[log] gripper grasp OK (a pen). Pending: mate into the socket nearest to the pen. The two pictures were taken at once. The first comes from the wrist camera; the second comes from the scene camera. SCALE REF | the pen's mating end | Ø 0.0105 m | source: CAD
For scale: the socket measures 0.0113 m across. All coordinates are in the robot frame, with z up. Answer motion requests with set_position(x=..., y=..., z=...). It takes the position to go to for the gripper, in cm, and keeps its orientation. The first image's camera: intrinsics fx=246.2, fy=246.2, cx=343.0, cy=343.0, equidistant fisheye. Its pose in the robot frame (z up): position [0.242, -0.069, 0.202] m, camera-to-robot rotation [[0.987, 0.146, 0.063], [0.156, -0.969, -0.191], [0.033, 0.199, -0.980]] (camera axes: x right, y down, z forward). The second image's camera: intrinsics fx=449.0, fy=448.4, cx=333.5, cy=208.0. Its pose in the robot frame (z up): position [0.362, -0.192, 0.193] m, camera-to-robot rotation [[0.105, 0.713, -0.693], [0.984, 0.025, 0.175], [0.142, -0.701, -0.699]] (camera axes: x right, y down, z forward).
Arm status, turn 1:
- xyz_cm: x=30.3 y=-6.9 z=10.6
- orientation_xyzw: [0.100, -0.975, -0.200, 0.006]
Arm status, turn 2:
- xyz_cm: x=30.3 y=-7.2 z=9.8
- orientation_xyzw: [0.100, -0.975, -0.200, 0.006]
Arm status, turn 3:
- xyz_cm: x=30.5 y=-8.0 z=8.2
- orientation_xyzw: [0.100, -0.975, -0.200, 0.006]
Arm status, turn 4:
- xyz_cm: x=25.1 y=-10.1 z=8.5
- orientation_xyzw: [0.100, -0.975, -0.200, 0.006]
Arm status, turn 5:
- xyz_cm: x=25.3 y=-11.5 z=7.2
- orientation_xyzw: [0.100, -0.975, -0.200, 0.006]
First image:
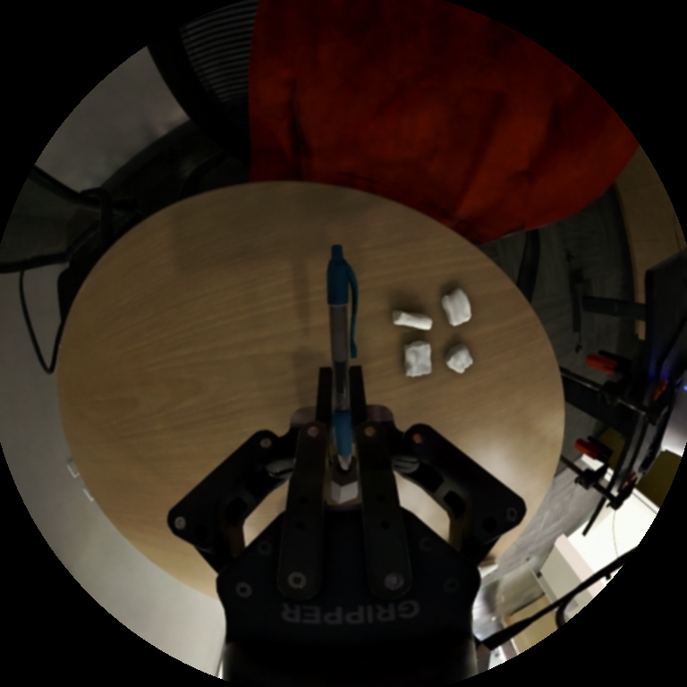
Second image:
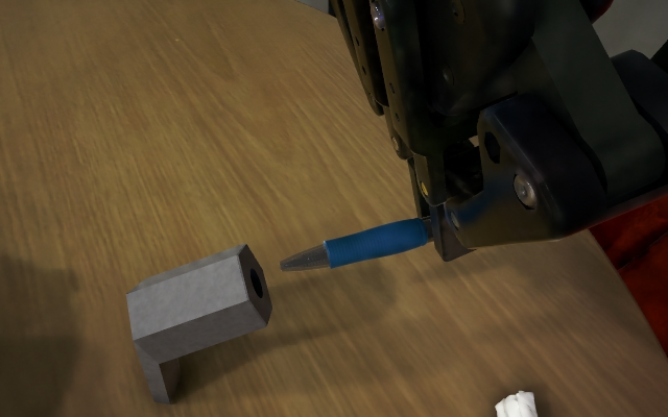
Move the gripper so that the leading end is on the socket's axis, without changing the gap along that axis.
set_position(x=25.2, y=-11.3, z=6.7)
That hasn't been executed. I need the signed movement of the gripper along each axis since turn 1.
x=-5.0 y=-4.6 z=-3.4
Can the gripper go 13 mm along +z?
set_position(x=25.3, y=-11.5, z=8.5)
